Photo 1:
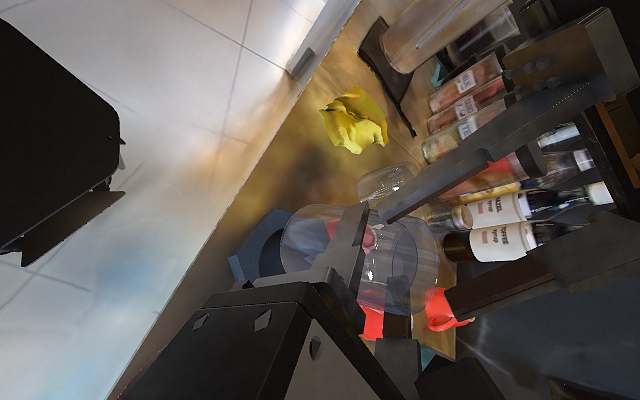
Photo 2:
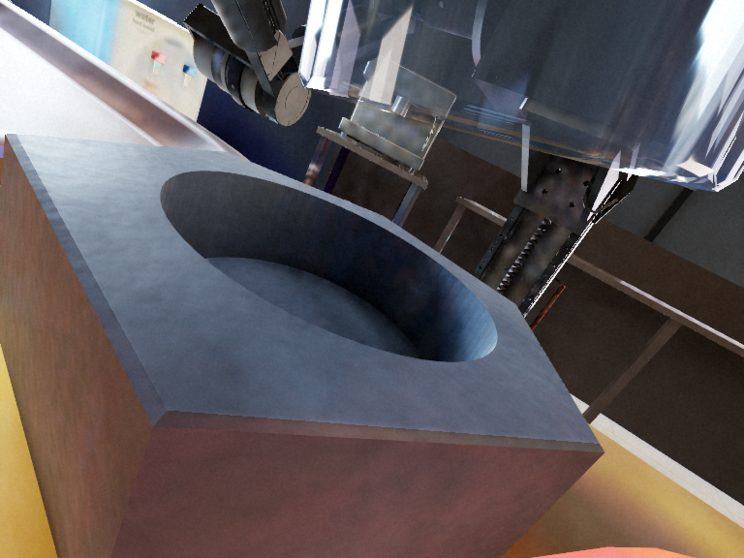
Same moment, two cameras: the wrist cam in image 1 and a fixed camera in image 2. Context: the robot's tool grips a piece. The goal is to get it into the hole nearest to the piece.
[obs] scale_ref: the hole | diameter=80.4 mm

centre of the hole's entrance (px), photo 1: [295, 263]

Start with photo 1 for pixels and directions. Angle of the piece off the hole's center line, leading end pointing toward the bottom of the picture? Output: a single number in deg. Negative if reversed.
-13

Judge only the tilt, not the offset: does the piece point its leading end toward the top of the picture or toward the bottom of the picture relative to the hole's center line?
up
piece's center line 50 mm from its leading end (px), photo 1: [352, 252]
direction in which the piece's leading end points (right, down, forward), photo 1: [-0.60, 0.04, 0.80]
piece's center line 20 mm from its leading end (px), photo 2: [527, 20]
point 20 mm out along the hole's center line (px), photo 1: [305, 262]

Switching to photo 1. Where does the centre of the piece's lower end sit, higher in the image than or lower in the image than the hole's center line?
higher

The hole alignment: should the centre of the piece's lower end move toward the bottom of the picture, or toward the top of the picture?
down
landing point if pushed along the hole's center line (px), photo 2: [406, 279]
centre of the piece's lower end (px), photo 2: [487, 135]
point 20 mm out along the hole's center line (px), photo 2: [385, 170]

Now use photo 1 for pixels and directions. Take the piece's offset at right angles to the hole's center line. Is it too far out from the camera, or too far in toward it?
Too far out from the camera, 5.2 mm.

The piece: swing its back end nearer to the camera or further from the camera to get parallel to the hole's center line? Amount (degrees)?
nearer, 2°
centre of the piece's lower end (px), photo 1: [315, 244]
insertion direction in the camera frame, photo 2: [-0.44, 0.83, 0.34]
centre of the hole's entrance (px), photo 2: [348, 247]
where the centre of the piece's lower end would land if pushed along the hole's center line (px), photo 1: [298, 247]
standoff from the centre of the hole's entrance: 35.5 mm
